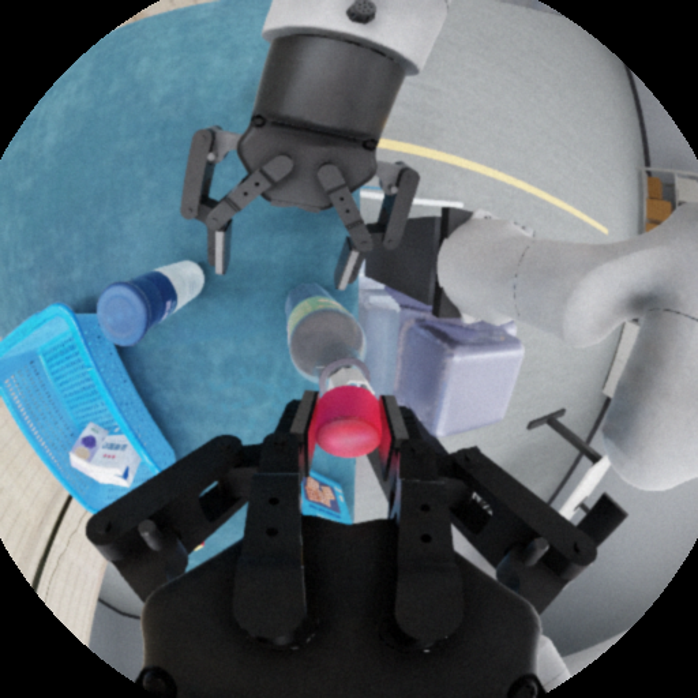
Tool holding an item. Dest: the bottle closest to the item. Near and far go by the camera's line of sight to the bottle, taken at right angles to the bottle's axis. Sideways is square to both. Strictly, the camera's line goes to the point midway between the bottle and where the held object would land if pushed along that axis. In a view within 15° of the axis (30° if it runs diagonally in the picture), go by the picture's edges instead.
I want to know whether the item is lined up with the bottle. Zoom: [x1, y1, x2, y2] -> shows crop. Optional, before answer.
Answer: [270, 340, 410, 480]
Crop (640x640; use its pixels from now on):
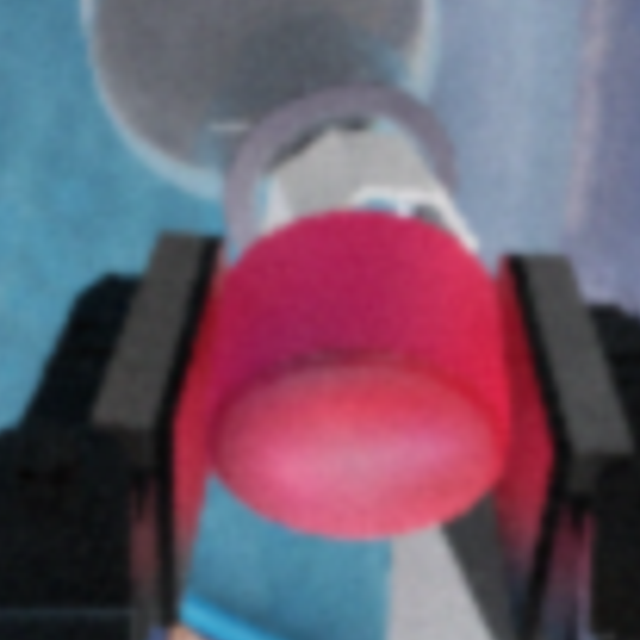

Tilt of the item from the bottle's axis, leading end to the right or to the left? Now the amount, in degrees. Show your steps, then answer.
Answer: Leading end at x=358, y=317
10 mm back along its center line: x=357, y=386
If it were straight, that would be at x=383, y=373
The difference has a component of 29.3 px to the left
At about 10.0 px/mm, that's 29.3 / 10.0 = 2.9 mm
Its tail end leans asin(2.9 / 10) = 17° that way, so its leading end points to the right
=> 17 deg right

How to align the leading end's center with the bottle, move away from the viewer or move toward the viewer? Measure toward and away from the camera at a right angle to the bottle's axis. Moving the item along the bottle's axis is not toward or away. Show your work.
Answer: Leading end at x=358, y=317, bottle at x=381, y=271
Gap along the axis ≈ 17.7 mm
Pushed straight on, it lands at x=321, y=233
Its miss has a component of 60.2 px toward the viewer
Scale that way ≈ 6.8 px/mm
Offset = 60.2 / 6.8 = 8.9 mm
=> Away

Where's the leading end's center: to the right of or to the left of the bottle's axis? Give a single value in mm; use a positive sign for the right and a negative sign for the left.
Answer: -4.6
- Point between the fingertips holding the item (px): x=358, y=354
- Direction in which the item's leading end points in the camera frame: [0.01, -0.53, 0.85]
